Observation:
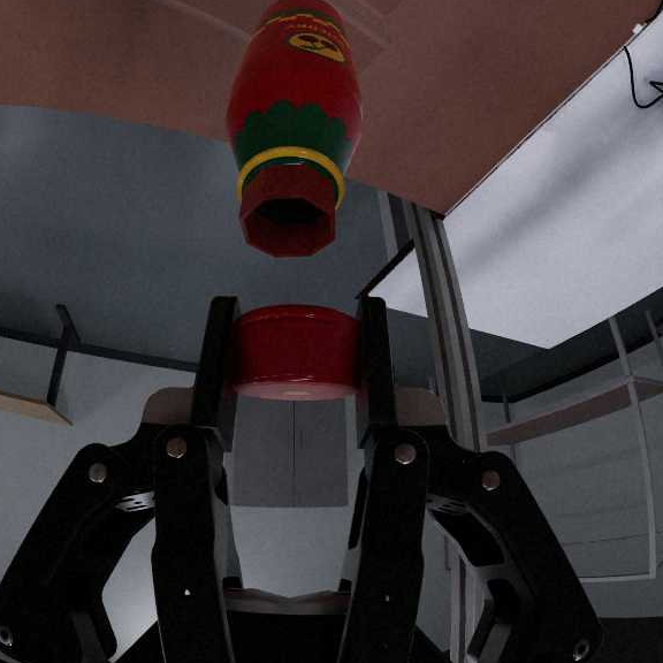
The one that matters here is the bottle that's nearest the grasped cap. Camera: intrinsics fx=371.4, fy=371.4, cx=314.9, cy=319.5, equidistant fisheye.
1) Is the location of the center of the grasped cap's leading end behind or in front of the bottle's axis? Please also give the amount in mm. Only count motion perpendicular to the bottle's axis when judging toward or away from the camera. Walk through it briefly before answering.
Leading end at (297, 326), bottle at (288, 228)
Gap along the axis ≈ 28.7 mm
Pushed straight on, it lands at (299, 246)
Its miss has a component of 16.9 px away from the viewer
Scale that way ≈ 2.05 px/mm
Offset = 16.9 / 2.05 = 8.2 mm
=> Behind, 8.2 mm
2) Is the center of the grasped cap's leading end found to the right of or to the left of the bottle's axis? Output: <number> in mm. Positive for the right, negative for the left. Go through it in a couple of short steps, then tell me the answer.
Leading end at (297, 326), bottle at (288, 228)
Gap along the axis ≈ 28.7 mm
Pushed straight on, it lands at (299, 246)
Its miss has a component of 11.2 px to the right
Scale that way ≈ 3.21 px/mm
Offset = 11.2 / 3.21 = 3.5 mm
=> 3.5
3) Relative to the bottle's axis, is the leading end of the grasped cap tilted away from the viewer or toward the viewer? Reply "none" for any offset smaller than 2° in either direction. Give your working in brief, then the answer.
If it were straight, the grasped cap would be seen about 64° from end-on
It's seen about 72° from end-on
Its tail end leans 72 - 64 = 8° away from the viewer, so its leading end points toward the viewer
=> Toward
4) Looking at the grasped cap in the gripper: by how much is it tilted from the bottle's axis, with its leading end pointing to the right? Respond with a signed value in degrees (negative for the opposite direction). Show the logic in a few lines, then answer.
Leading end at (297, 326)
10 mm back along its center line: (297, 361)
If it were straight, that would be at (297, 359)
The difference has a component of 0.2 px to the left
At about 3.69 px/mm, that's 0.2 / 3.69 = 0.1 mm
Its tail end leans asin(0.1 / 10) = 1° that way, so its leading end points to the right
=> 1
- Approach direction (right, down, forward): [-0.01, -0.89, 0.46]
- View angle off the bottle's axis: 49°
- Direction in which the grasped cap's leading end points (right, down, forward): [0.00, -0.94, 0.33]
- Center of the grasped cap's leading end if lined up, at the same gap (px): (285, 312)
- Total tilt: 8°
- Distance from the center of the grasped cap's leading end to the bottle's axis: 9.0 mm
